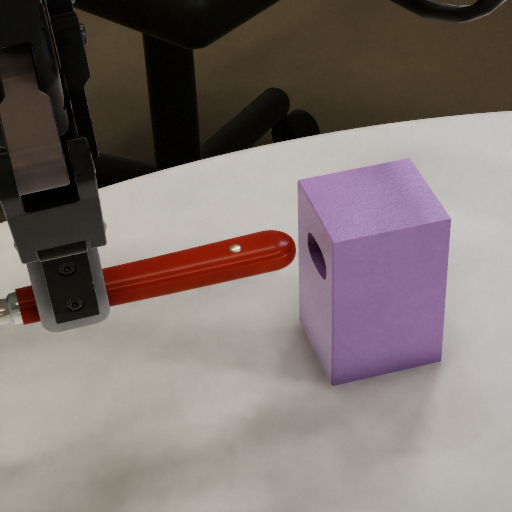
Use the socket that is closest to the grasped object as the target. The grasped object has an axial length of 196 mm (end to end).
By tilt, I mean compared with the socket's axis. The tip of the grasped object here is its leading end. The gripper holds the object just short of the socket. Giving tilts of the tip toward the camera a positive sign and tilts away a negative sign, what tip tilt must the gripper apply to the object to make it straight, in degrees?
-3°
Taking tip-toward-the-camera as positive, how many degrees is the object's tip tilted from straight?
3 degrees
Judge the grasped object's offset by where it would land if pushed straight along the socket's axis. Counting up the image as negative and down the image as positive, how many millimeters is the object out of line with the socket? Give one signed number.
-5.1 mm
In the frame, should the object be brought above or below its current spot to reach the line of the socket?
Below
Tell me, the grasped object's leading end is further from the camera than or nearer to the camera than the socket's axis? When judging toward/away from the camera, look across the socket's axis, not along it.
Nearer
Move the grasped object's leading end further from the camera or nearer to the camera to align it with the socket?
Further
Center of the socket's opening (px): (316, 255)
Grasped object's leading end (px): (294, 244)
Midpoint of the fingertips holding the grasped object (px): (72, 302)
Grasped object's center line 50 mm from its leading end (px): (147, 282)
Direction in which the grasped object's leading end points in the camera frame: [0.96, -0.24, 0.15]
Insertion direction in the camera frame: [0.96, -0.20, 0.21]
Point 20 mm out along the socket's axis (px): (259, 267)
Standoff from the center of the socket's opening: 7.1 mm
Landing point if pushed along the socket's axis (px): (315, 240)
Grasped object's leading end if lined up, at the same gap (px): (296, 260)
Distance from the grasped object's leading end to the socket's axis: 5.5 mm
